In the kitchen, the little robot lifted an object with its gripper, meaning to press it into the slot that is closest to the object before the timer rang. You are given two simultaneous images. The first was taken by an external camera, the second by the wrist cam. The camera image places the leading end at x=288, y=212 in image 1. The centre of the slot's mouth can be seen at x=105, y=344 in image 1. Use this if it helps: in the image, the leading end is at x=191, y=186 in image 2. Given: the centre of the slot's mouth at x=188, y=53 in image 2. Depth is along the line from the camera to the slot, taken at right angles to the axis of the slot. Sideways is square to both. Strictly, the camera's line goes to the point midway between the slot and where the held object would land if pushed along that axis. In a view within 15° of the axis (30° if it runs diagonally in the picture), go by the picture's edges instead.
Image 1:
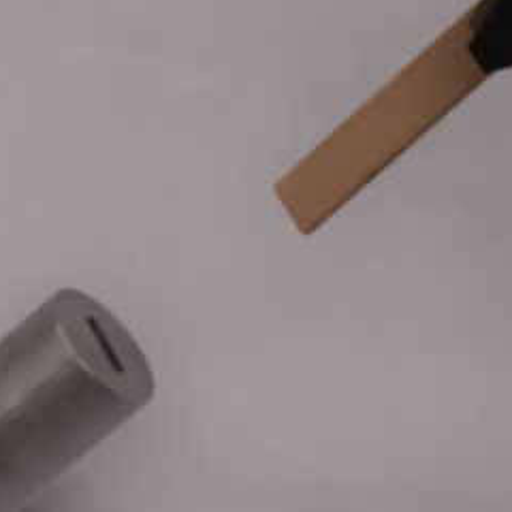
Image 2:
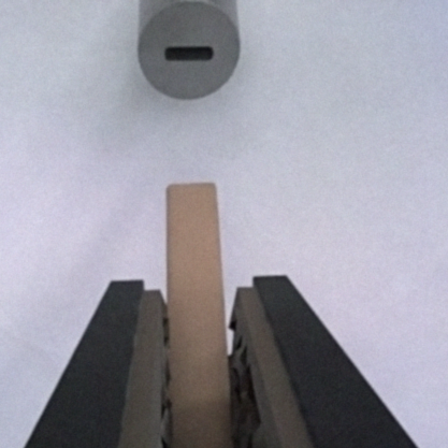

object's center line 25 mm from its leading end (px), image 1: x=430, y=86
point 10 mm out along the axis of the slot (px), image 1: x=159, y=298
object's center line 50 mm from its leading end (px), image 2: x=200, y=442
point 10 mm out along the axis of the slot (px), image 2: x=189, y=87
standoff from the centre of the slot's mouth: 30 mm
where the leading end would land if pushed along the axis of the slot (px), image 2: x=188, y=78
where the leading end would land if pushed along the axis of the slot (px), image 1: x=125, y=349
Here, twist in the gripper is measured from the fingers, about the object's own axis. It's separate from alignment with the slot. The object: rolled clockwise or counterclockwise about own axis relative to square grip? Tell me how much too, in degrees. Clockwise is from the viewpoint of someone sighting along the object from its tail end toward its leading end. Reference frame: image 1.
0°
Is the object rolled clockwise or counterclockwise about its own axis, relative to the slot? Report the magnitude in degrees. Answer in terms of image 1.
counterclockwise, 2°
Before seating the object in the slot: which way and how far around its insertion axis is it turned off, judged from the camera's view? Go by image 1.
counterclockwise 2°
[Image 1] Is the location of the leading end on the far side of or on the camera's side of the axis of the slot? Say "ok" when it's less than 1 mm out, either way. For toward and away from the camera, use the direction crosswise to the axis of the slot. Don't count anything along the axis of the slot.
far side
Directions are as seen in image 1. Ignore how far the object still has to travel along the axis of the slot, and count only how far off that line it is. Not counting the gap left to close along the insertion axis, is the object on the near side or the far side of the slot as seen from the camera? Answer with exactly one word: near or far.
far
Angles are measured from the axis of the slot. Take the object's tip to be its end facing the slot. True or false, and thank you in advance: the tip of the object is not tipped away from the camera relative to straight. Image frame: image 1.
False
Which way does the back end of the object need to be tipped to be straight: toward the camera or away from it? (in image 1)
The back end needs to be tipped away from the camera.
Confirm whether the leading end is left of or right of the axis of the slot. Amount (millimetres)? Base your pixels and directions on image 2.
0 mm
